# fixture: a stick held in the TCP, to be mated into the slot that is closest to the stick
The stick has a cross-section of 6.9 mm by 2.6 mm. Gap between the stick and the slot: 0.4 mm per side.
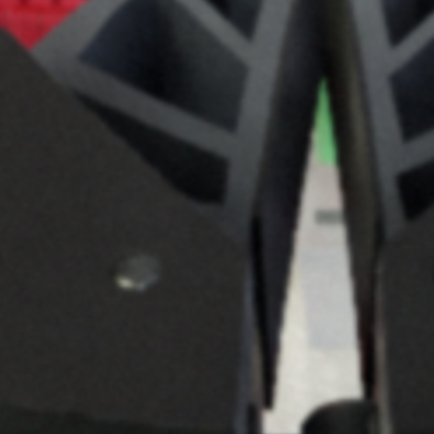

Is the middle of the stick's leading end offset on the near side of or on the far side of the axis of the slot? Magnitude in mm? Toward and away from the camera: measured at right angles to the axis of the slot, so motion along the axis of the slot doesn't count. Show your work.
Leading end at [332, 163], slot at [334, 217]
Gap along the axis ≈ 6.8 mm
Pushed straight in, it lands at [333, 180]
Its miss has a component of 37.2 px to the far side
Scale that way ≈ 4.19 px/mm
Offset = 37.2 / 4.19 = 8.9 mm
Answer: 8.9 mm to the far side
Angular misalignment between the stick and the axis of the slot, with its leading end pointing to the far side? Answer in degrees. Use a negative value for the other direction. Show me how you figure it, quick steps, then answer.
If it were straight, the stick would be seen about 31° from end-on
It's seen about 26° from end-on
Its rear end leans 31 - 26 = 5° to the near side, so its leading end points to the far side
Answer: 5
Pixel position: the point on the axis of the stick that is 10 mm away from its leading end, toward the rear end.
[331, 140]
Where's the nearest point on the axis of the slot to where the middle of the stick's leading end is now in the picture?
[334, 201]
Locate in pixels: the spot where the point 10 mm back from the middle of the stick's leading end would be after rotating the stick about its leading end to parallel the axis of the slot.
[332, 136]
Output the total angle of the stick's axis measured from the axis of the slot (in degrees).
5
